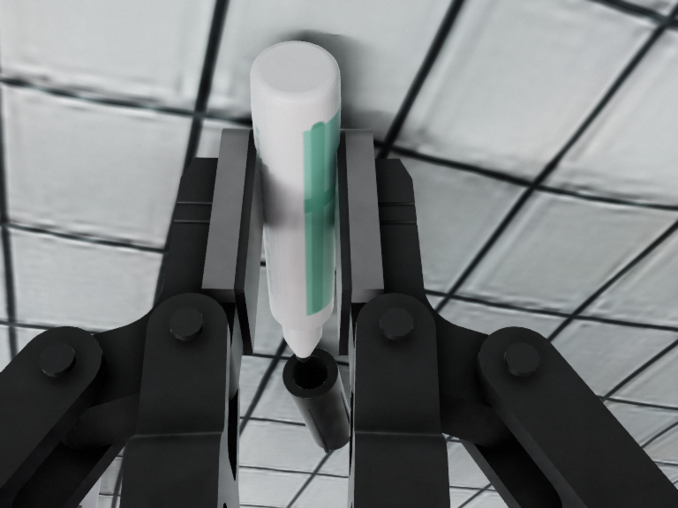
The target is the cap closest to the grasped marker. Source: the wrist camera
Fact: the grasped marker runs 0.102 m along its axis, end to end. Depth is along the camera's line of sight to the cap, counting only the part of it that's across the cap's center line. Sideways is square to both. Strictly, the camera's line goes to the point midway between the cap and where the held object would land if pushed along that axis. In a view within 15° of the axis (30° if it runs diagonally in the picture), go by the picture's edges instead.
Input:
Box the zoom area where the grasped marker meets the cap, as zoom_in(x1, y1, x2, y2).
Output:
zoom_in(240, 310, 370, 440)
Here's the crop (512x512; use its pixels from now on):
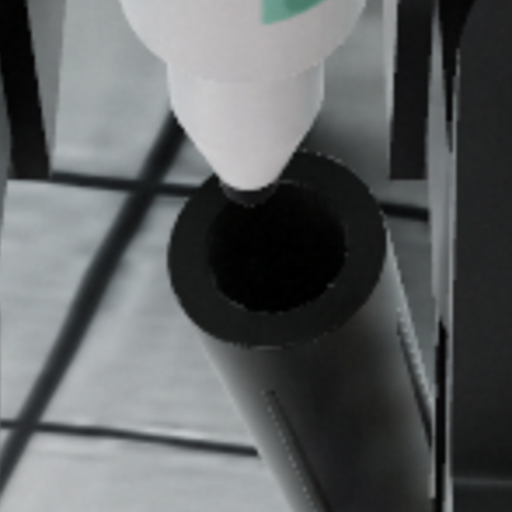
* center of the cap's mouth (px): [275, 245]
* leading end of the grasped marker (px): [249, 179]
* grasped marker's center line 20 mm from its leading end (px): [245, 35]
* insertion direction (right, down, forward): [0.15, 0.57, 0.81]
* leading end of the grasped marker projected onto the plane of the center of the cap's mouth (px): [274, 244]

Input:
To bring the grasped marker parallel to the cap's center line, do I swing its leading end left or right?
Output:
right

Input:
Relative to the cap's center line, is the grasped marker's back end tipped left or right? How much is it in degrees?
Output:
right, 9°

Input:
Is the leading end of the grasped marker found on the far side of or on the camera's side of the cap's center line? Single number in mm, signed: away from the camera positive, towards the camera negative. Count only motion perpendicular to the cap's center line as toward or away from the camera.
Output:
0.1

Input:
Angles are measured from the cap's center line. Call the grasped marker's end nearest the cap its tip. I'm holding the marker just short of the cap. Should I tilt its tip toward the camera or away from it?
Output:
Toward the camera.

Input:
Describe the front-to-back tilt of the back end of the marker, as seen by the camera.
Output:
Leaning toward the camera
